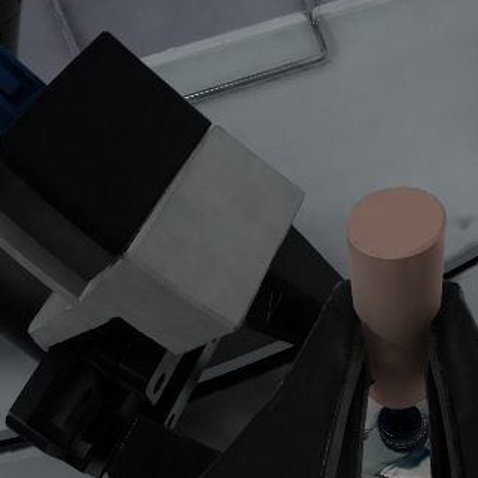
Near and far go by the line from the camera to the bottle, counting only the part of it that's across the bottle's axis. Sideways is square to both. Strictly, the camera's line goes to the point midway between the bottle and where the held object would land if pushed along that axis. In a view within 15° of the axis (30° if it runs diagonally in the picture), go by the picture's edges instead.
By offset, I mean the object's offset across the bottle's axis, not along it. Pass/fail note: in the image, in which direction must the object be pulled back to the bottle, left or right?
Left
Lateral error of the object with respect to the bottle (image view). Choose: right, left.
Right
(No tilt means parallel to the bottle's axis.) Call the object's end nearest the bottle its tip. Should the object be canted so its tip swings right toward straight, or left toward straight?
Right
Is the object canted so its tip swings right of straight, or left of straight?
Left
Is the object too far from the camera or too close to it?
Too far from the camera, by 1.8 mm.
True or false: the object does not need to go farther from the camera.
True
